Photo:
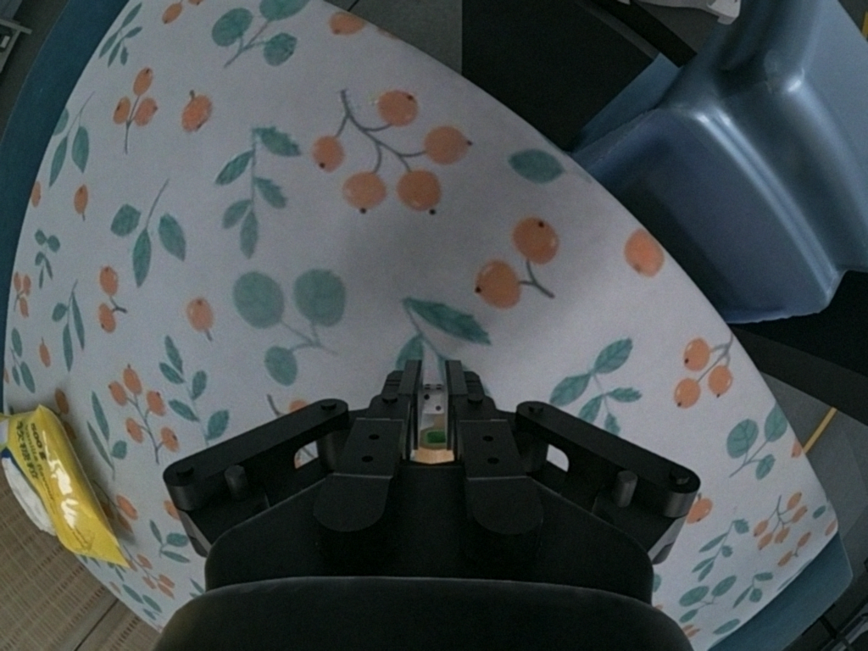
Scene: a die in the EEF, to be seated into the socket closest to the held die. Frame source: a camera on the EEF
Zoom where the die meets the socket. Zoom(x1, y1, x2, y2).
zoom(360, 370, 480, 490)
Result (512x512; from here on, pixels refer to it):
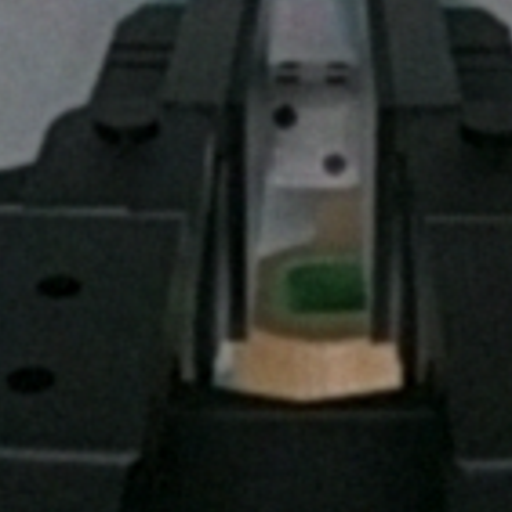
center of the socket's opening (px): [338, 286]
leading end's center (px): [312, 173]
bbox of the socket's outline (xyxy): [279, 260, 393, 314]
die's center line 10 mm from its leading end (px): [312, 81]
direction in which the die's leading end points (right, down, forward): [-0.01, 0.99, 0.13]
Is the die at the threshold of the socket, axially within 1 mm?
no
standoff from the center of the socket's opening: 0.0158 m
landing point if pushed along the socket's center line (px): [323, 308]
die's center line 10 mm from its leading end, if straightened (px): [304, 83]
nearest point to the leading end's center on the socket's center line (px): [327, 154]
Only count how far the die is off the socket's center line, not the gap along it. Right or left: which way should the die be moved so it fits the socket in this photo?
right
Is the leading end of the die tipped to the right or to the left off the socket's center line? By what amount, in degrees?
left, 5°
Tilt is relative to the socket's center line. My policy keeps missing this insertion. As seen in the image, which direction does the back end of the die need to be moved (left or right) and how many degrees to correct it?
Left, 5 degrees
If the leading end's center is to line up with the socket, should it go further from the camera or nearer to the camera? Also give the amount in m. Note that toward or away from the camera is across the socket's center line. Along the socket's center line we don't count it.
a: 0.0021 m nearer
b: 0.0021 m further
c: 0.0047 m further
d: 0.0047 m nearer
c
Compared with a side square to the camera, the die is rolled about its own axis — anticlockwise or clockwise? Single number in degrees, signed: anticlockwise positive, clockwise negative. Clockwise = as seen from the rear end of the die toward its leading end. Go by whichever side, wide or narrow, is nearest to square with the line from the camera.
-2
